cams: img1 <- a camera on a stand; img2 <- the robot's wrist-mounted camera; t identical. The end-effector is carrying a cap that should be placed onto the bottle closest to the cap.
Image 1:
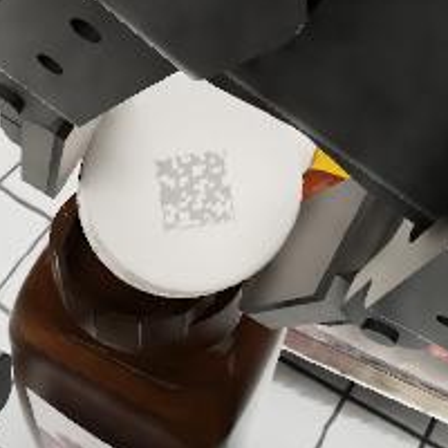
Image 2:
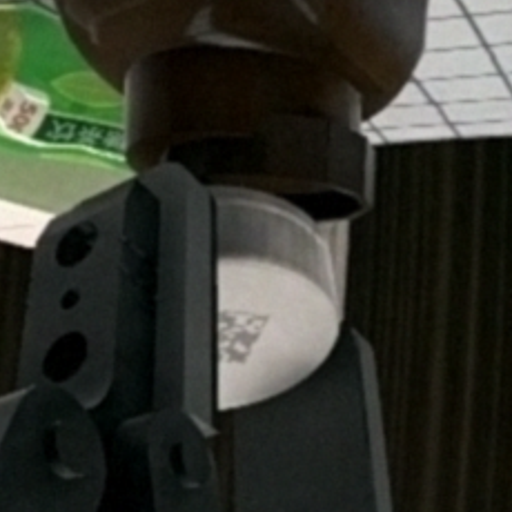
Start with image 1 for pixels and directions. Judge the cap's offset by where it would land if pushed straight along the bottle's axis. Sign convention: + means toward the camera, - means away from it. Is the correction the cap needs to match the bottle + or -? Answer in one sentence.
The correction is +.

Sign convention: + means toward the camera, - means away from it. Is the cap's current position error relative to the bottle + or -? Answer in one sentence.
The error is -.

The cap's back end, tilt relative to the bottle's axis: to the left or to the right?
right

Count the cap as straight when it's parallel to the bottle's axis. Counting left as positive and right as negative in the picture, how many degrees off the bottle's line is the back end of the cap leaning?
-7°

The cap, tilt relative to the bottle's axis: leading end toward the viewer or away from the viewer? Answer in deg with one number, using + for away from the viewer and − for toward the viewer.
31

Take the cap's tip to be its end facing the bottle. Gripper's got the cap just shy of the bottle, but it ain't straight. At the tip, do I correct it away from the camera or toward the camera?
Toward
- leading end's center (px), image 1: (183, 189)
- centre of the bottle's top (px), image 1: (140, 247)
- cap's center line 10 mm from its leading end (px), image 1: (193, 180)
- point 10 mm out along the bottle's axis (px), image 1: (142, 214)
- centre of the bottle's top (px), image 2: (264, 201)
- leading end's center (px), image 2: (201, 274)
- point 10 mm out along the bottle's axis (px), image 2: (258, 266)
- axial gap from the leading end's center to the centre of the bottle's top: 12 mm
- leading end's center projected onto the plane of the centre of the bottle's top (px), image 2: (208, 197)
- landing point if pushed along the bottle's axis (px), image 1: (178, 230)

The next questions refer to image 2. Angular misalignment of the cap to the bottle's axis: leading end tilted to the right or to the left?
left

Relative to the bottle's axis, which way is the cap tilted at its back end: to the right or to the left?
right
